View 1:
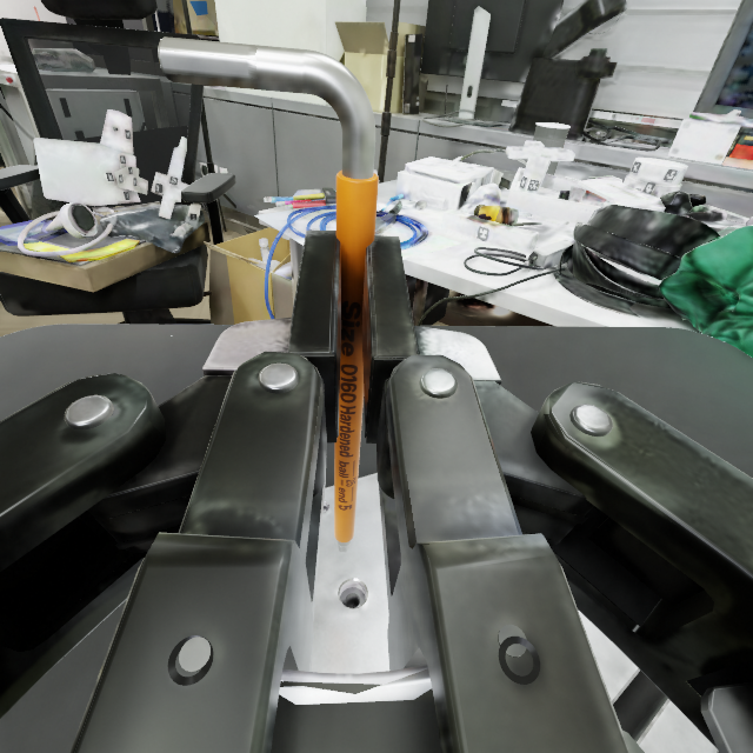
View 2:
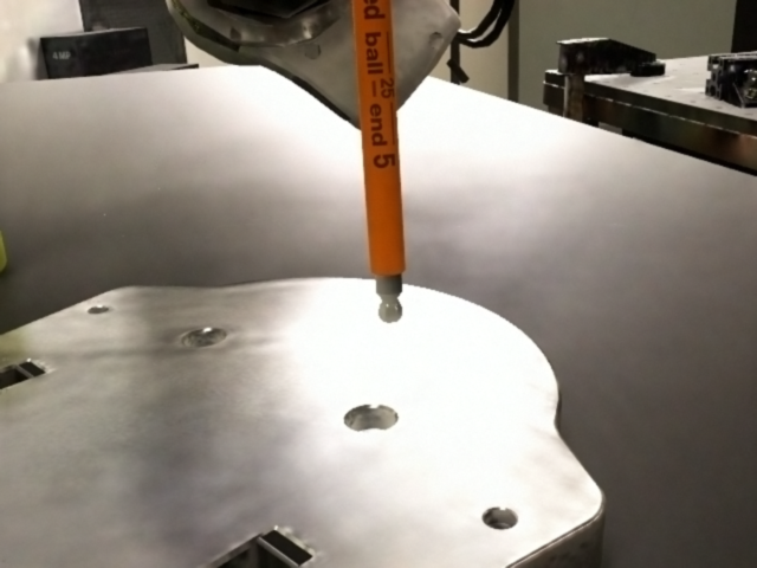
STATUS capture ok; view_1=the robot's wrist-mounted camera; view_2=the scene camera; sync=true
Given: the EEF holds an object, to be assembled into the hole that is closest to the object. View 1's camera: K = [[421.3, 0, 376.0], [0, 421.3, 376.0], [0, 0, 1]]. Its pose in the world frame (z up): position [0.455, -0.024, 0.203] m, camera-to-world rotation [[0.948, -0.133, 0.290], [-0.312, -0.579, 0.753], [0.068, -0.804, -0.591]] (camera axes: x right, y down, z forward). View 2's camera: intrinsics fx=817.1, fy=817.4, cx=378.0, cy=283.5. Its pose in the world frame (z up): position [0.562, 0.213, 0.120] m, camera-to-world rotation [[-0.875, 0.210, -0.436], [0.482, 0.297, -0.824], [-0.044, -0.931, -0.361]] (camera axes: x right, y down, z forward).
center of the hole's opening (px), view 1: (353, 593)
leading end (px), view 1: (343, 547)
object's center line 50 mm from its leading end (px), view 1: (346, 473)
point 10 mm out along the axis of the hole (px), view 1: (354, 581)
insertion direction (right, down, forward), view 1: [-0.07, 0.80, 0.59]
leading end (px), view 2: (391, 320)
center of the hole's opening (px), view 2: (370, 418)
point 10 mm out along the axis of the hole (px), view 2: (368, 380)
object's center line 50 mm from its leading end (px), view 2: (377, 89)
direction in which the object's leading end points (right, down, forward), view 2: [0.06, 0.96, 0.28]
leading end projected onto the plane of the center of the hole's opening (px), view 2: (395, 425)
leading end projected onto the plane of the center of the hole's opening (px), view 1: (342, 582)
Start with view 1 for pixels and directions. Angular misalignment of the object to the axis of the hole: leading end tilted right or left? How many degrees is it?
0°
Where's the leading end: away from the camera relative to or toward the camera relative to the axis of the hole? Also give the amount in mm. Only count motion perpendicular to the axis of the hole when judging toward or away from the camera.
away, 4.7 mm
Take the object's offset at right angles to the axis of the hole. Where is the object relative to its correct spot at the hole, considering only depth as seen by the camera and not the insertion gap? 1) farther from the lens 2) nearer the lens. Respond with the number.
1
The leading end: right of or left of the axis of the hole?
left
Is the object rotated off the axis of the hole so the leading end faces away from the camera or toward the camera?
away
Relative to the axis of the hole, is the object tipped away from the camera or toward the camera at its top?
toward
